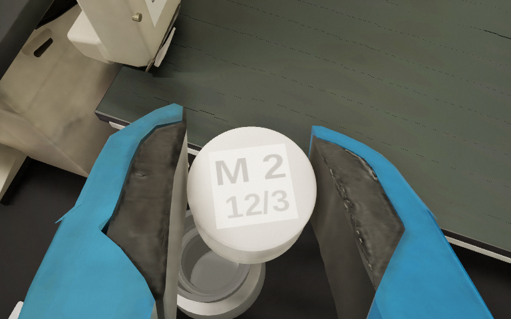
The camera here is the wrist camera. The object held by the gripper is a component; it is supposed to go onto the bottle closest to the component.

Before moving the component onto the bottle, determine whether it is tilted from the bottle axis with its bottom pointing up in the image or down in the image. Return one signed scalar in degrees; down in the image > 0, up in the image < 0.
-0.6

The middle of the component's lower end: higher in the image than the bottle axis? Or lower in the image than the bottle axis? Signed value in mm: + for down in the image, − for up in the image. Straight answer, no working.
-15.4

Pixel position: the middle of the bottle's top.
[205, 251]

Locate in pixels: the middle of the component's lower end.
[250, 205]

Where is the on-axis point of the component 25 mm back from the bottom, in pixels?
[252, 186]

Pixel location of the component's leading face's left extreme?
[193, 205]

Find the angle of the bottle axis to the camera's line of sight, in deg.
9.2 deg

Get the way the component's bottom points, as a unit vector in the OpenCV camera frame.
[-0.04, 0.35, 0.94]

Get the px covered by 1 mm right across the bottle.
2.7

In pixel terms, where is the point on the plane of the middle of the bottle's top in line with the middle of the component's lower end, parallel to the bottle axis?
[249, 211]

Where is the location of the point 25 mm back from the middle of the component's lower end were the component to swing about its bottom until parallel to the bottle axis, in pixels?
[251, 185]
